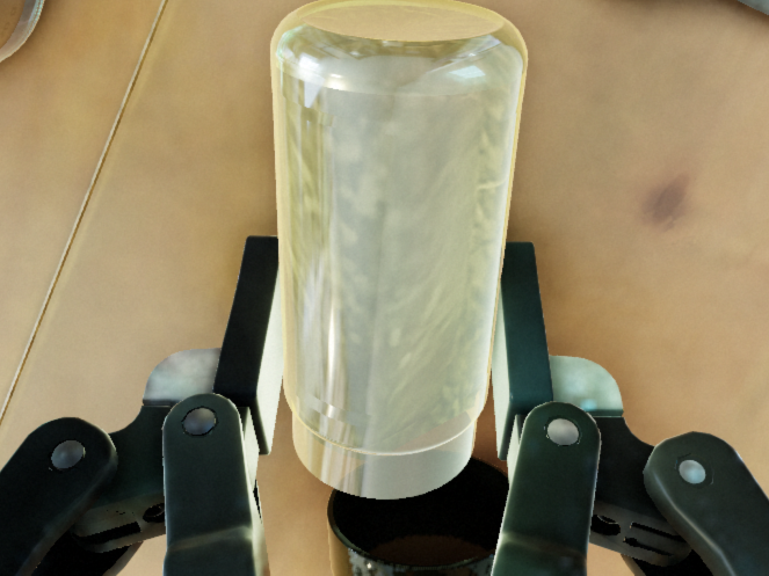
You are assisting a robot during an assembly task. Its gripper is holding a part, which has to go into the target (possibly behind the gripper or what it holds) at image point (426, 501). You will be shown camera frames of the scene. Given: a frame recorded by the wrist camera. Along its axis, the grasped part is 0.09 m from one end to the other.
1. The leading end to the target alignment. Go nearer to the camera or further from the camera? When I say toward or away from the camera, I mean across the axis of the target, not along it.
Nearer
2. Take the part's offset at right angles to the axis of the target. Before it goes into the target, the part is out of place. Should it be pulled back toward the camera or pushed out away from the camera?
Pulled back
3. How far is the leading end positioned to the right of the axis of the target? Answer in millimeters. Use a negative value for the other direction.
-8.9
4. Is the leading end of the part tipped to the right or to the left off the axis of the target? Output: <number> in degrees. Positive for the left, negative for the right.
4
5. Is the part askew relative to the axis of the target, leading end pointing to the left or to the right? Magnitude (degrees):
4° left
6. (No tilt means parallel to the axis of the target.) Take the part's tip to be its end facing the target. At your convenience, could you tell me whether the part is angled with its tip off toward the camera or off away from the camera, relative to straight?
Away
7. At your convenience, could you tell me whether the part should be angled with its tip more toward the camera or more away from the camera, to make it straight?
Toward
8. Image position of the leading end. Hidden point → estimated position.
[384, 429]
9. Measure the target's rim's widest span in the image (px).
191
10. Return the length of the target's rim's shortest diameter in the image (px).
114
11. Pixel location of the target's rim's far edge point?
[422, 451]
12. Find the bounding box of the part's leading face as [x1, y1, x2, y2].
[293, 373, 474, 498]
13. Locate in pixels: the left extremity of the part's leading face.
[293, 428]
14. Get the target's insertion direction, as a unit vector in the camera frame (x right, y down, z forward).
[0.03, 0.96, 0.27]
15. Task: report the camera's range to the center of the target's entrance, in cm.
18.0 cm
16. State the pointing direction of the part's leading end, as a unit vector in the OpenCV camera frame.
[-0.04, 0.88, 0.48]
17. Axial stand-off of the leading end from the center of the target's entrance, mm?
15.6 mm
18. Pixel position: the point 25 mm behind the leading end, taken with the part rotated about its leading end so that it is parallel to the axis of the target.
[380, 323]
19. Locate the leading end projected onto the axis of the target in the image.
[425, 438]
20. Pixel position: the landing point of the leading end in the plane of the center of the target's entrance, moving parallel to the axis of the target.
[386, 491]
